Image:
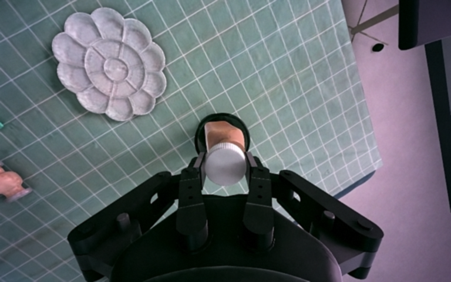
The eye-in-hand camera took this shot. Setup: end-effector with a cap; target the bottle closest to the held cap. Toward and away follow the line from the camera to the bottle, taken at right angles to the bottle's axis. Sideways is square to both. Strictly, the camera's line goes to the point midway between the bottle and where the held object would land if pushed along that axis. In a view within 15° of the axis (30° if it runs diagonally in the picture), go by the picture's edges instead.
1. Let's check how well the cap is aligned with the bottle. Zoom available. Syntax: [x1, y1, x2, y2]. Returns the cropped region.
[170, 110, 270, 210]
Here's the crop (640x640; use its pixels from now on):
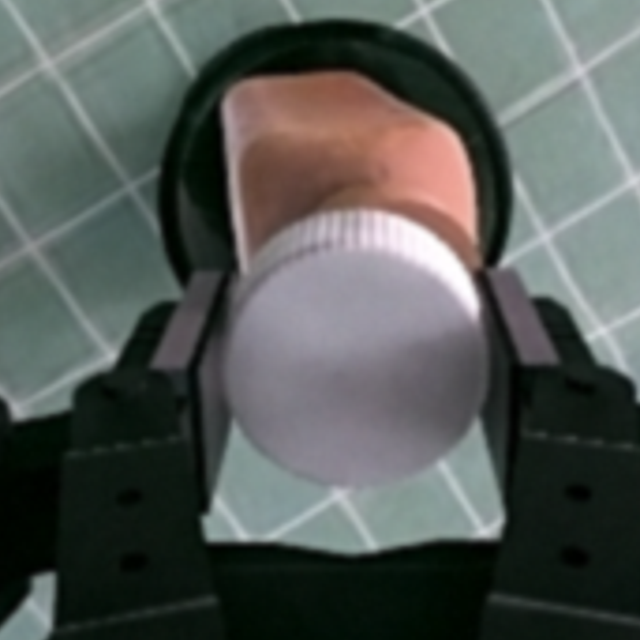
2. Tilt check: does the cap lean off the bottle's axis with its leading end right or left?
Right
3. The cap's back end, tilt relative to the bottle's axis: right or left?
Left
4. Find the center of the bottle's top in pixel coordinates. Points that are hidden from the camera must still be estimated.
(393, 293)
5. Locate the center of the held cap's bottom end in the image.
(355, 328)
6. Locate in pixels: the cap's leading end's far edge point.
(410, 427)
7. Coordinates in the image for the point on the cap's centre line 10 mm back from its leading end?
(354, 355)
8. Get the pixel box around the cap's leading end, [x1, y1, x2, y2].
[229, 207, 480, 439]
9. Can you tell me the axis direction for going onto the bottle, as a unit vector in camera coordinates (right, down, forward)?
[-0.16, -0.22, 0.96]
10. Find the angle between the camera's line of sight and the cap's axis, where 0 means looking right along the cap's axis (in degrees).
25
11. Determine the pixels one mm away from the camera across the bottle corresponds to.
5.2
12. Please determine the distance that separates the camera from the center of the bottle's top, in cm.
17.0 cm
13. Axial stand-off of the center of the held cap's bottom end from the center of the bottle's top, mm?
15.1 mm
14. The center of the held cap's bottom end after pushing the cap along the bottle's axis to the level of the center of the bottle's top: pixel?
(341, 298)
